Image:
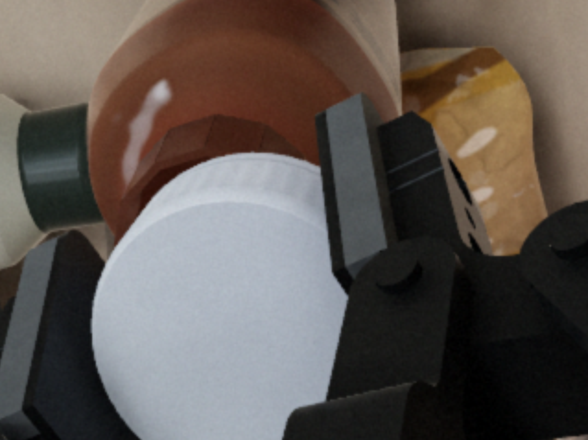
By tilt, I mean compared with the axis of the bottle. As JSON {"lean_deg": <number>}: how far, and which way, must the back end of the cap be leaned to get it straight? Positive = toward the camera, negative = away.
{"lean_deg": -4}
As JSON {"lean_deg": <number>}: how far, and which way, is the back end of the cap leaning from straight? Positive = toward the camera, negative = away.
{"lean_deg": 4}
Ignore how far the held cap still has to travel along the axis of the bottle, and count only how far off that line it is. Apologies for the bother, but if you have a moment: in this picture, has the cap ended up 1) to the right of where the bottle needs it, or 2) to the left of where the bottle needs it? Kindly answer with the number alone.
1
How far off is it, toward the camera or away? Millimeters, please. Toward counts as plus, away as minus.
+11.1 mm
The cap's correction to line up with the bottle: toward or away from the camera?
Away
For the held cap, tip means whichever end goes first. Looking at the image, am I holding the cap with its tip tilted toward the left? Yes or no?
No
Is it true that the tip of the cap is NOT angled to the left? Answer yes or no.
yes
